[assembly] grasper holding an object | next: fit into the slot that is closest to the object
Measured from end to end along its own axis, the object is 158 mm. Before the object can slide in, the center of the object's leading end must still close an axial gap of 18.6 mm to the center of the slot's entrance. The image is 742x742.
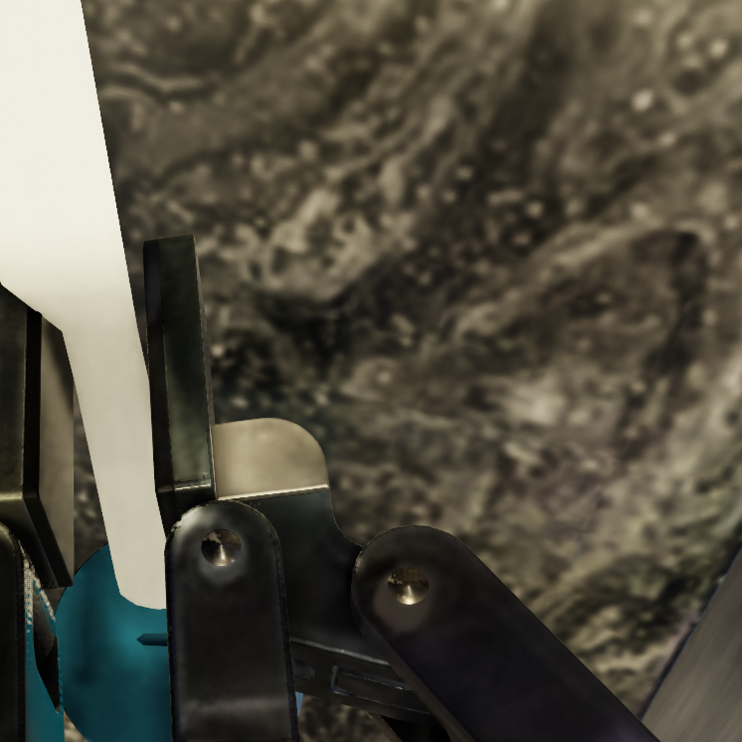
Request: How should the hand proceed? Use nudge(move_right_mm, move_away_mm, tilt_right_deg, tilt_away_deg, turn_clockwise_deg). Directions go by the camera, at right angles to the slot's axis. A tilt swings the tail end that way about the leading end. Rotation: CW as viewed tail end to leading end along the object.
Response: nudge(-0.1, -0.4, -2, -5, 0)
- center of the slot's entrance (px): [172, 639]
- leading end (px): [160, 605]
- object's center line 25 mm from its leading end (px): [142, 537]
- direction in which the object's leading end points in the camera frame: [0.13, 0.58, 0.81]
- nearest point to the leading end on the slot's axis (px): [160, 607]
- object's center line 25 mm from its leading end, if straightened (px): [140, 553]
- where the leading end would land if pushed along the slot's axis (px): [172, 637]
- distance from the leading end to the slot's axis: 0.4 mm
